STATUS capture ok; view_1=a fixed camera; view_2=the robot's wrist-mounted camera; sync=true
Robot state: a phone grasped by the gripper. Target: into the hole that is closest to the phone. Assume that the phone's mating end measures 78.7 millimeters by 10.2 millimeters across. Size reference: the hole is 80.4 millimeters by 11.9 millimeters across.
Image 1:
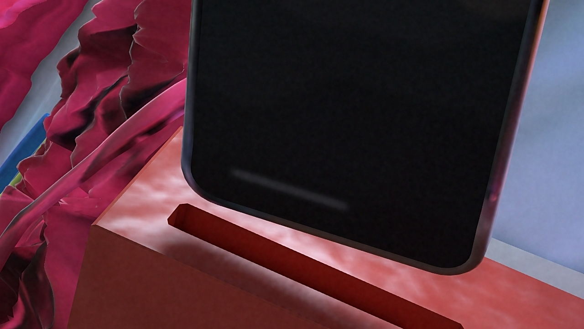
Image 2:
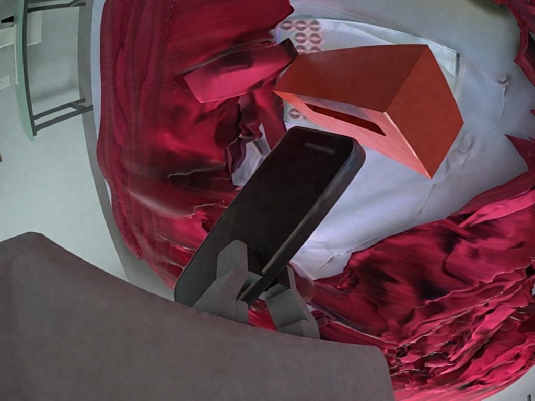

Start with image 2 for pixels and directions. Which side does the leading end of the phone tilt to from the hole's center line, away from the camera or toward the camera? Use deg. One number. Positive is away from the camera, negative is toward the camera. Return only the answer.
9
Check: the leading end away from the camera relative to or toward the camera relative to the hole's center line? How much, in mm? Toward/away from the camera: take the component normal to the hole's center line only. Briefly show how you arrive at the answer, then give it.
Image 2: leading end at (324, 133), hole at (337, 115)
Image 1: leading end at (329, 230), hole at (314, 274)
Let g be the gap along the axis, d the offset away from image 2's camera, and s the offset to the right in image 2
s ≈ 0.1 mm
In image 2 it looks 13.9 mm out along the axis: 0.97 g + 0.22 d = 13.9
In image 1 it looks -0.2 mm across the axis (right is positive): 0.9 d - 0.43 s = -0.2
Solving: g = 14.4 mm, d = -0.2 mm
=> 0.2 mm toward
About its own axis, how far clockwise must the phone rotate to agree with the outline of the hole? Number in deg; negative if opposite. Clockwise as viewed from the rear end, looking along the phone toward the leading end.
1
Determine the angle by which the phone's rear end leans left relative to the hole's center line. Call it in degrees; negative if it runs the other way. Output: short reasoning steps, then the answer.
Leading end at (324, 133)
50 mm back along its center line: (275, 198)
If it were straight, that would be at (278, 198)
The difference has a component of 2.3 px left
At about 1.62 px/mm, that's 2.3 / 1.62 = 1.4 mm
Its rear end leans asin(1.4 / 50) = 2° that way, so its leading end points right
=> 2
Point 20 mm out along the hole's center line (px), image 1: (336, 212)
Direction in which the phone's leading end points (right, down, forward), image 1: [-0.11, 0.79, 0.61]
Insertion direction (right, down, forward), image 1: [-0.26, 0.80, 0.54]
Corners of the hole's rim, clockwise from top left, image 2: (302, 102), (376, 123), (387, 137), (313, 111)
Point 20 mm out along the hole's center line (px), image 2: (319, 141)
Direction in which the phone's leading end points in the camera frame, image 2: [0.60, -0.79, -0.07]
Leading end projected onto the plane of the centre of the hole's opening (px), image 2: (337, 115)
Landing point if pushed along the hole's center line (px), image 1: (314, 274)
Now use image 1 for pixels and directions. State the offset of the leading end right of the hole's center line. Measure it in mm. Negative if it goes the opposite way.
-0.2
